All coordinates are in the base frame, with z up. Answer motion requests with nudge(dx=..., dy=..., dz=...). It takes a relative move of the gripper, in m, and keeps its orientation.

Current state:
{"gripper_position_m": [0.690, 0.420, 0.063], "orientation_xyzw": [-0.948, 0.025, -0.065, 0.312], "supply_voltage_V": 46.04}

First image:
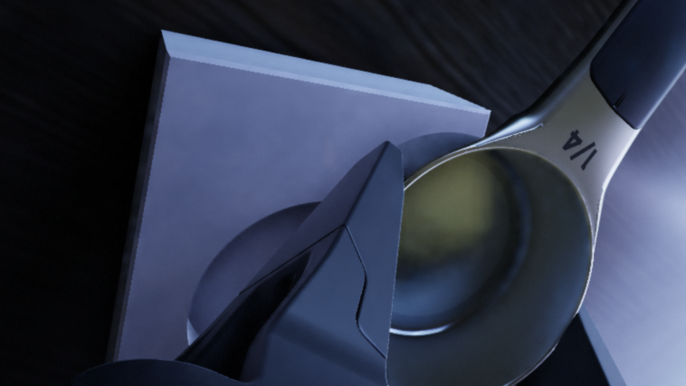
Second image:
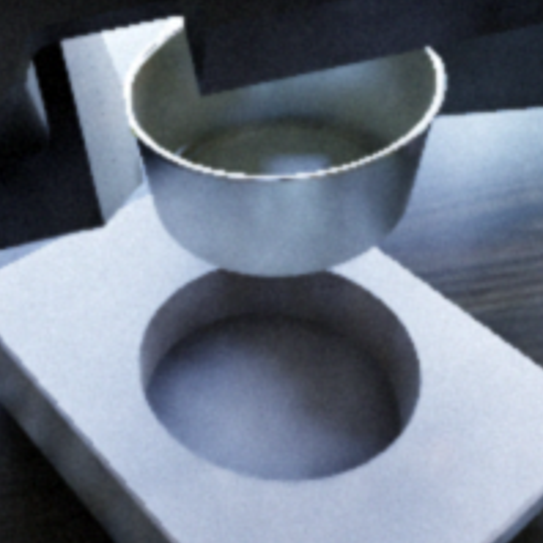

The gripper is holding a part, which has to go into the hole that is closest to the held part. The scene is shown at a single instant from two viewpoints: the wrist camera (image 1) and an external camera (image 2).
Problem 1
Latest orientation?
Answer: [-0.948, 0.025, -0.065, 0.312]
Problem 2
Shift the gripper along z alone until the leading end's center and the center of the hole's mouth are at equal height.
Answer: nudge(dx=0.000, dy=0.000, dz=-0.014)
